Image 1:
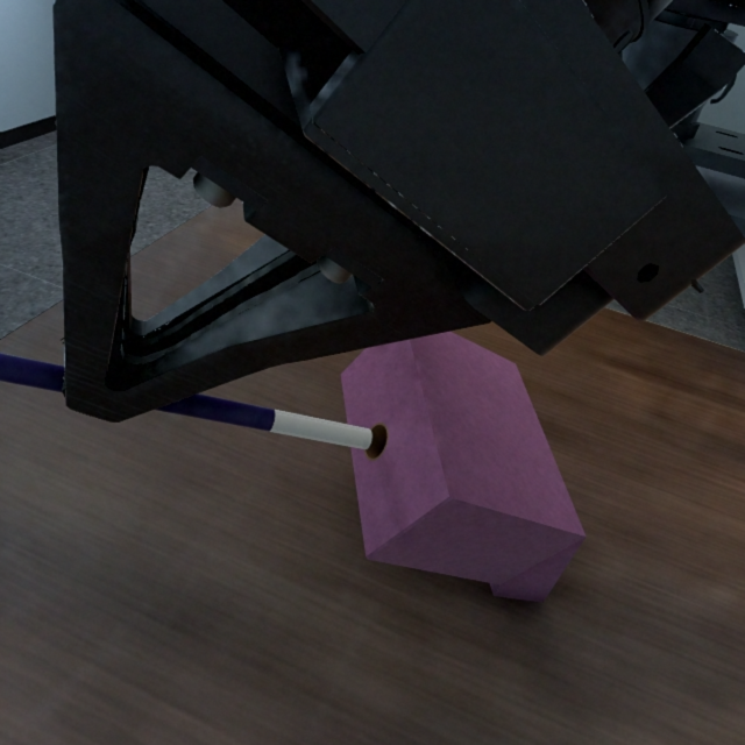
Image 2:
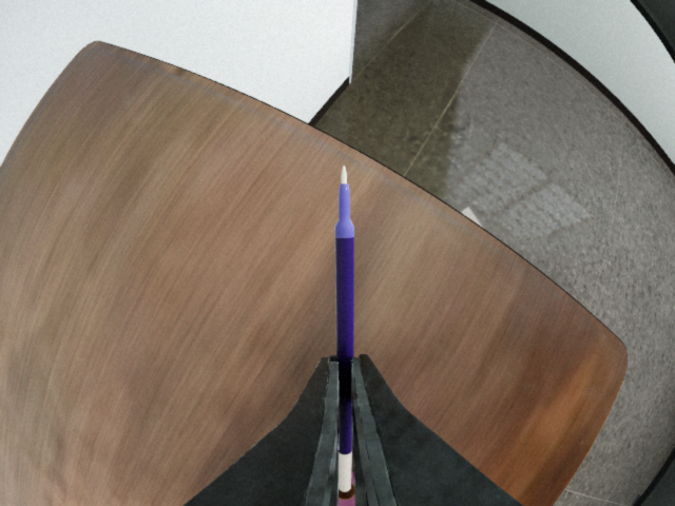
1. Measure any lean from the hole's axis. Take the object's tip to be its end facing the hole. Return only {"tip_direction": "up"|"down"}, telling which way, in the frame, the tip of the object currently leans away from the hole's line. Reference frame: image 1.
{"tip_direction": "up"}
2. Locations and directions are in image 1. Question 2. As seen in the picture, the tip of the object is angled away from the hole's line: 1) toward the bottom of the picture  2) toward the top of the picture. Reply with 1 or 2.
2
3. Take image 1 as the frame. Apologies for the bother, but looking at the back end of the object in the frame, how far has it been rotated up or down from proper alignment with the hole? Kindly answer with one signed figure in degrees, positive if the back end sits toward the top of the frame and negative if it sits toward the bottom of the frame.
-6°
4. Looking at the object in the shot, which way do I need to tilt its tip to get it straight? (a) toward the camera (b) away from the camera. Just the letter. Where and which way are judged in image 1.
b
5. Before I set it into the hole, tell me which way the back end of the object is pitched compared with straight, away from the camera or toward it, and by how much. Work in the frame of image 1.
Away from the camera by 6°
